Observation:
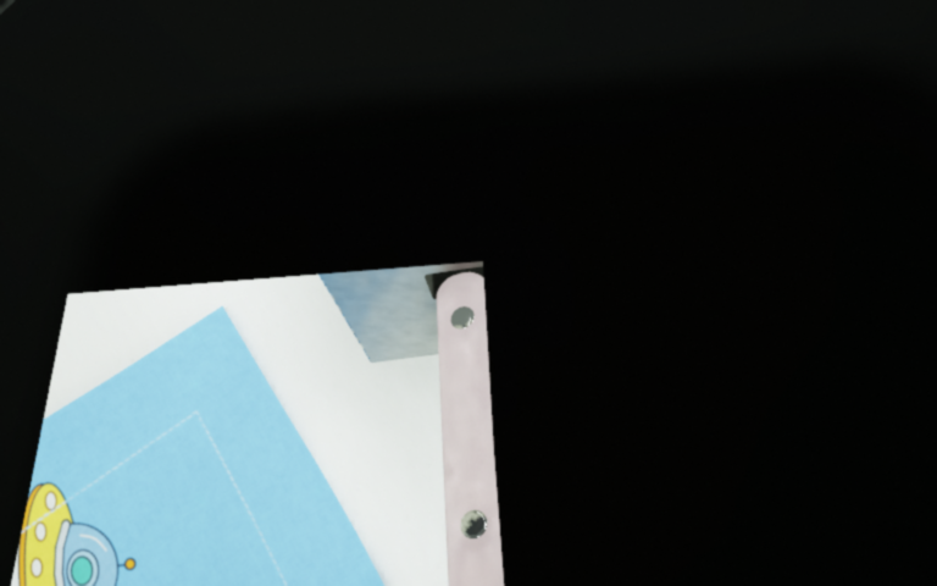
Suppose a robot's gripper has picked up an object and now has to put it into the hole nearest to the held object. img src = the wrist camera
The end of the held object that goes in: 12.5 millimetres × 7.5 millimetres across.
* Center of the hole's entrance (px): (464, 282)
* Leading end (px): (465, 279)
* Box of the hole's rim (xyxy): [423, 264, 503, 300]
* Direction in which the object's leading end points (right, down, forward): [-0.06, -0.86, 0.51]
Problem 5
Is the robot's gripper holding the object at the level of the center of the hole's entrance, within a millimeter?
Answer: Yes
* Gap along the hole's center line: 0.3 mm
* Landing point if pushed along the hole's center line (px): (465, 278)
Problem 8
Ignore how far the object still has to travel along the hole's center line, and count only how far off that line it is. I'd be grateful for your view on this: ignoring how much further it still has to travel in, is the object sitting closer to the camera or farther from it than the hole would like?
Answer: closer
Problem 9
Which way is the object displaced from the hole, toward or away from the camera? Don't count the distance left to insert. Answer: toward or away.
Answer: toward
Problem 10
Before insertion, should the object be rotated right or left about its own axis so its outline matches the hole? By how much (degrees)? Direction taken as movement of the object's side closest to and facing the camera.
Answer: 11.6 deg right
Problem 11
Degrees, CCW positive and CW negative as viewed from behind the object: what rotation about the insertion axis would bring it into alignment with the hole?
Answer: -11.6°
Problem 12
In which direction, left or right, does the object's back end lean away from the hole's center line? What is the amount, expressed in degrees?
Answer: 0.7 deg left
